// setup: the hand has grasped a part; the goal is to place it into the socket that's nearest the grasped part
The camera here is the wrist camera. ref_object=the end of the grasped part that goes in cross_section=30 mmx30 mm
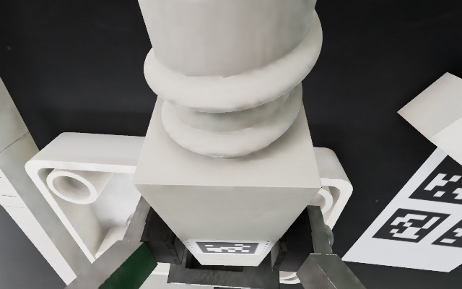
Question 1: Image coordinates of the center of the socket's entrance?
(216, 238)

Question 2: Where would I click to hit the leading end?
(230, 235)

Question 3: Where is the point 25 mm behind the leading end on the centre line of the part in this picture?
(230, 222)

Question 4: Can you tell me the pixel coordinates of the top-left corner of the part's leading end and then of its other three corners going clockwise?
(205, 208), (255, 209), (258, 266), (201, 264)

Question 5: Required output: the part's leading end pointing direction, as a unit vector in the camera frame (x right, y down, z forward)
[0.00, 0.57, 0.82]

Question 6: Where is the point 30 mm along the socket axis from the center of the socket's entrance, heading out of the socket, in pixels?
(213, 228)

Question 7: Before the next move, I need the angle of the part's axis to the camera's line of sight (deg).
13

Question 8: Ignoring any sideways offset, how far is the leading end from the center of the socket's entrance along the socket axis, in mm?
Hard to tell from nearly end-on: about 4 to 19 mm. A look from the side would help.

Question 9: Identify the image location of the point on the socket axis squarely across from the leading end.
(215, 235)

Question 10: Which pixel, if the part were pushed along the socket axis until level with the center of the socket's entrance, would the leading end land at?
(230, 238)

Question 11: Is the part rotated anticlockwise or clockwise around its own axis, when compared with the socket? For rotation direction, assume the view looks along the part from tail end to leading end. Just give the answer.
Anticlockwise

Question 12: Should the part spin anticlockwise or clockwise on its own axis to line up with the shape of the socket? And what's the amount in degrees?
2° clockwise

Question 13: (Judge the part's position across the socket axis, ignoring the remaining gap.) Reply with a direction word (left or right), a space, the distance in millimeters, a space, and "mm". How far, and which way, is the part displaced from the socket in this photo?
right 8 mm

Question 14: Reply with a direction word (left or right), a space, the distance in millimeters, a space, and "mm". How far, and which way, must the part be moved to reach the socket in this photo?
left 8 mm

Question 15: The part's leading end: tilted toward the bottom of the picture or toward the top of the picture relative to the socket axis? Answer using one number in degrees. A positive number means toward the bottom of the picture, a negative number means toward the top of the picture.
3
